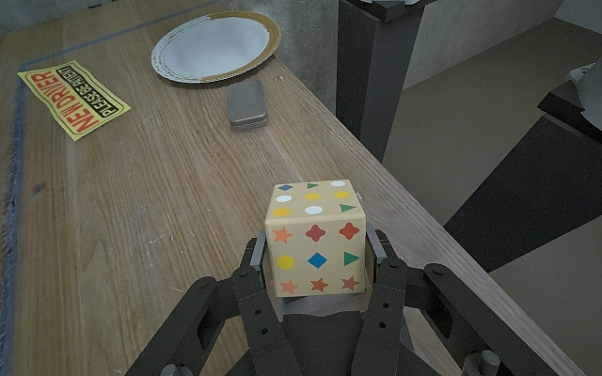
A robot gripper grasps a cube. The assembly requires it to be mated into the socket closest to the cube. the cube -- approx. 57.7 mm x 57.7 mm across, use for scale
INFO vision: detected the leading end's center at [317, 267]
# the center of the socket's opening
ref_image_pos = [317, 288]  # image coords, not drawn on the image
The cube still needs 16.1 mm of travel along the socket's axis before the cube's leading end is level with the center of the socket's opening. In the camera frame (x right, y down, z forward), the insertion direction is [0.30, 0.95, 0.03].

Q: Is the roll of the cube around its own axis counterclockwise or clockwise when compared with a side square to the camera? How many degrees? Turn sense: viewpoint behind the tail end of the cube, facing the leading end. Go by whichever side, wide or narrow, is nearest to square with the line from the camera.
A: 0°

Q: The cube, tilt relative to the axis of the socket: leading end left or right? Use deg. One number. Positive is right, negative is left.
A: -10

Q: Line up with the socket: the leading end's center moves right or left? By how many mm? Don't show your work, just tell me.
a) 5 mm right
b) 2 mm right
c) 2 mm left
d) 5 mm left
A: d

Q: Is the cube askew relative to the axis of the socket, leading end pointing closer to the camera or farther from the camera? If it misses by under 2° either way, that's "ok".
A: Farther

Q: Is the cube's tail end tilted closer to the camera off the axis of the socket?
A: Yes

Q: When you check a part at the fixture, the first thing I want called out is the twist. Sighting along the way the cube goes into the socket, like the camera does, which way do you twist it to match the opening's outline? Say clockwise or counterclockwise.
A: counterclockwise

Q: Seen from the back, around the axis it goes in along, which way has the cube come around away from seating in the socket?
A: Clockwise
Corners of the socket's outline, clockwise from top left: [278, 287], [343, 264], [368, 291], [280, 323]
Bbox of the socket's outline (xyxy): [278, 264, 368, 323]
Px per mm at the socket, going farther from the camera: 0.6
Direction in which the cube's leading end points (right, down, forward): [0.08, 0.92, 0.38]
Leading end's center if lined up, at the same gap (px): [311, 268]
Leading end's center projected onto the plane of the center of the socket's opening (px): [323, 287]
